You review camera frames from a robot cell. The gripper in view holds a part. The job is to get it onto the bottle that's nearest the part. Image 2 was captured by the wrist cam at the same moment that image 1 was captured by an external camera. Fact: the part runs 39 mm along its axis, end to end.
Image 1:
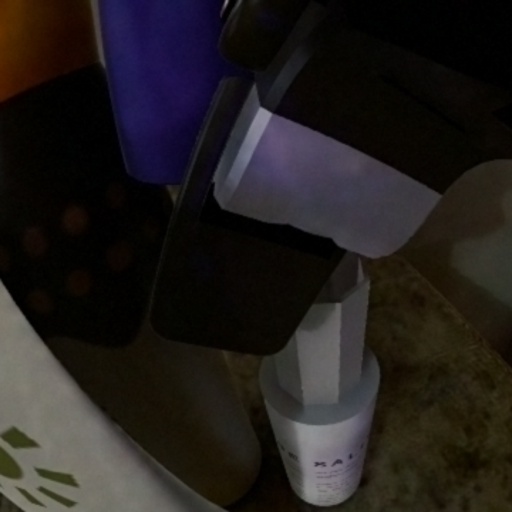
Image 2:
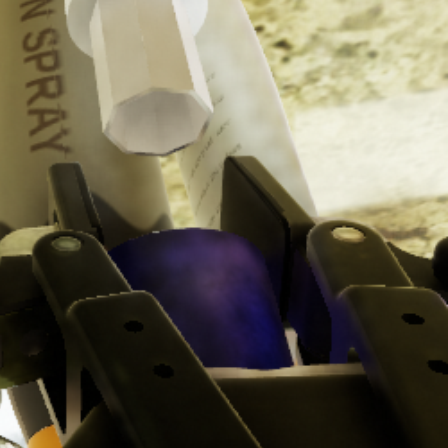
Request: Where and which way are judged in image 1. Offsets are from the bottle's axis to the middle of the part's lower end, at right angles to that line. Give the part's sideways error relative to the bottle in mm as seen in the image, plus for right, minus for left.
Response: -12.9 mm
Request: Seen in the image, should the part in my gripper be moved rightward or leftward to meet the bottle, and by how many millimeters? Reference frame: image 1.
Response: Rightward, 12.9 mm
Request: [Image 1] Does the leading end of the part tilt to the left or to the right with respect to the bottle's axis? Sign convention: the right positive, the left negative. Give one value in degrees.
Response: -1
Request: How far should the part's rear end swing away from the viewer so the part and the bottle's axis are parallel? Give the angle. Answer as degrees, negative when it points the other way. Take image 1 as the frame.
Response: +1
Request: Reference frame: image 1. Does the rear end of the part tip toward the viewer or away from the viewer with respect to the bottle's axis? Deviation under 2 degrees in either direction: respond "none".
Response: none
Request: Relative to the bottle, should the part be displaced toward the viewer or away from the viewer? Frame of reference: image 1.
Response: Away from the viewer
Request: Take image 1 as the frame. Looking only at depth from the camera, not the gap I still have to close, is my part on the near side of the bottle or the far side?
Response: It's on the near side.
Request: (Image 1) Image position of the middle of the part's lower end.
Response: (232,140)
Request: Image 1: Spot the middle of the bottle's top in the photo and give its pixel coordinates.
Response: (314,268)
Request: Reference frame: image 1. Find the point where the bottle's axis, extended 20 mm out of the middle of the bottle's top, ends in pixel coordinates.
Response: (312,180)
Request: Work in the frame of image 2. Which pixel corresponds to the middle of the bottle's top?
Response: (157,123)
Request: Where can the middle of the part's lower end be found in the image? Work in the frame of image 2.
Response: (174,275)
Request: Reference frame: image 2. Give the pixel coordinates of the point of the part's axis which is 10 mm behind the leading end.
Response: (183,320)
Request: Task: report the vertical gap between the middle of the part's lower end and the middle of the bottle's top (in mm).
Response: 29.5
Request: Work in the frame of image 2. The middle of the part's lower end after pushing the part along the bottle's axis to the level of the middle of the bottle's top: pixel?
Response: (153,161)
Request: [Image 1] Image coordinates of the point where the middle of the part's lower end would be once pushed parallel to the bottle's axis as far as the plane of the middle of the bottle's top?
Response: (253,279)
